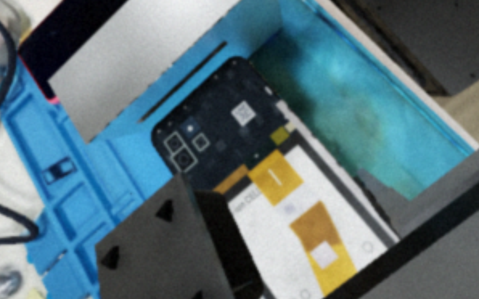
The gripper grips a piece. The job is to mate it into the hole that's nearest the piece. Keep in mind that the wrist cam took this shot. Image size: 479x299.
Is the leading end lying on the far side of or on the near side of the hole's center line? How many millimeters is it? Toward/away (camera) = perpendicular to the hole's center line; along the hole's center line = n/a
Hard to tell from this view: probably between 12.0 mm to the near side and 1.0 mm to the far side. I'd look again from closer, or from another side.
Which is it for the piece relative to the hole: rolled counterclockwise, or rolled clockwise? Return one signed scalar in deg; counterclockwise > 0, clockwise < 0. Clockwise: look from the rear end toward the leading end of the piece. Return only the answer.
0
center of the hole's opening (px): (181, 83)
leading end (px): (192, 92)
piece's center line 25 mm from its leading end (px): (218, 126)
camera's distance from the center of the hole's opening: 16.0 cm
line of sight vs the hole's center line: 71°
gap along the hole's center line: 10.5 mm
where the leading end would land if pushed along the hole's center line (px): (182, 79)
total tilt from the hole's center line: 0°
